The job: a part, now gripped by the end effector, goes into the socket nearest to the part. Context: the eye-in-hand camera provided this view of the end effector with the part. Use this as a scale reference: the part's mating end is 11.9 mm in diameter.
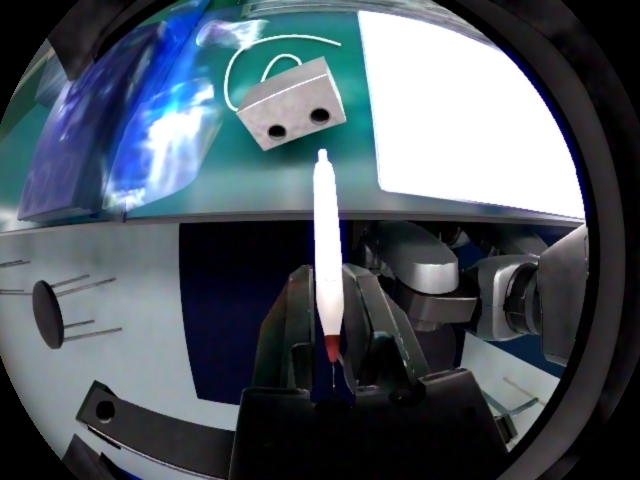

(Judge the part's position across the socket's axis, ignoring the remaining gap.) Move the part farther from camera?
No
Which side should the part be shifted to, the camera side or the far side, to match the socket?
The camera side, 5.7 mm.
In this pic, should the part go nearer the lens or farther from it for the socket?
Nearer
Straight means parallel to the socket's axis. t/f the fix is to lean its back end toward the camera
true
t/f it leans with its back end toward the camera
false
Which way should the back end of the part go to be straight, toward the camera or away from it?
Toward the camera, by 2°.
